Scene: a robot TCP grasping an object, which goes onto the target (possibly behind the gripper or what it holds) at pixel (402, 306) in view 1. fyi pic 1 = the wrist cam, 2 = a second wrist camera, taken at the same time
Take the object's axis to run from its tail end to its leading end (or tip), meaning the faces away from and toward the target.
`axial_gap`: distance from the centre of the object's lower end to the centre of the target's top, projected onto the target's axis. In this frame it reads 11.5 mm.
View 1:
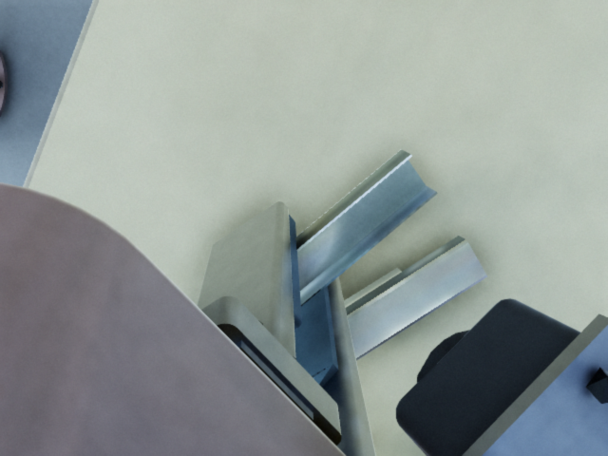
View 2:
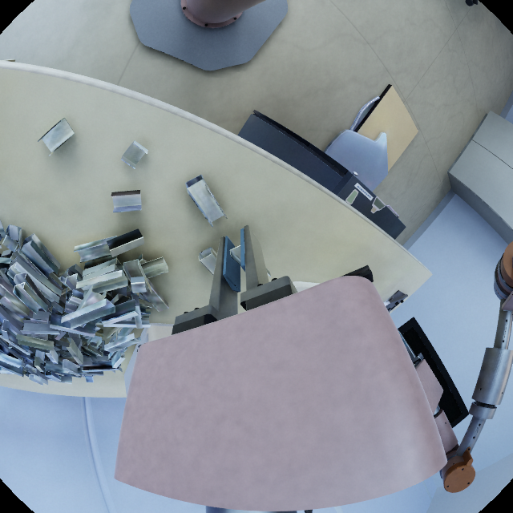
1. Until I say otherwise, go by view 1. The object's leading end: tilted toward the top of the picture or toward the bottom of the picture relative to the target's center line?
Up
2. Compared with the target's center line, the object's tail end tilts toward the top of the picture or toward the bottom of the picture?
Down
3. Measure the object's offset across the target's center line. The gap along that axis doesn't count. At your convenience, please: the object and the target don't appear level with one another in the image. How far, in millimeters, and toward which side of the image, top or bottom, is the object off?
Toward the top, 22.9 mm
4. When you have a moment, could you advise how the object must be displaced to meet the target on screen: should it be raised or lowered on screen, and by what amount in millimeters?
Lowered, 22.9 mm
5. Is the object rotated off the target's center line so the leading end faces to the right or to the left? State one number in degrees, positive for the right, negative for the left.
-9
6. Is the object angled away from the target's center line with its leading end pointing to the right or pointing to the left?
Left
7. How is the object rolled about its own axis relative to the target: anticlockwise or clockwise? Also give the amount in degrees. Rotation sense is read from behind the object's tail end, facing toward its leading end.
7° anticlockwise
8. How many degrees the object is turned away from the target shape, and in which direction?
7° counterclockwise
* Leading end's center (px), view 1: (334, 234)
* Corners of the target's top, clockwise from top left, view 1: (314, 336), (467, 238), (489, 277), (338, 374)
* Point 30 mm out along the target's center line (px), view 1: (439, 346)
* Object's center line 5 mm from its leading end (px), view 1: (341, 241)
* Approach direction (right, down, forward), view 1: [-0.13, -0.18, 0.97]
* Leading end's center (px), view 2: (251, 261)
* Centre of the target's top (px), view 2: (218, 272)
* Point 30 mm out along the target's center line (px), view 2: (228, 299)
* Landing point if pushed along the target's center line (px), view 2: (246, 251)
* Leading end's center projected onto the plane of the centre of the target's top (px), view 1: (326, 225)
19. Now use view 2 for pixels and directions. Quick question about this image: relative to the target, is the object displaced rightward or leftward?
It's displaced rightward.
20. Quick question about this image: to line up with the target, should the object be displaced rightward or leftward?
It should be displaced leftward.
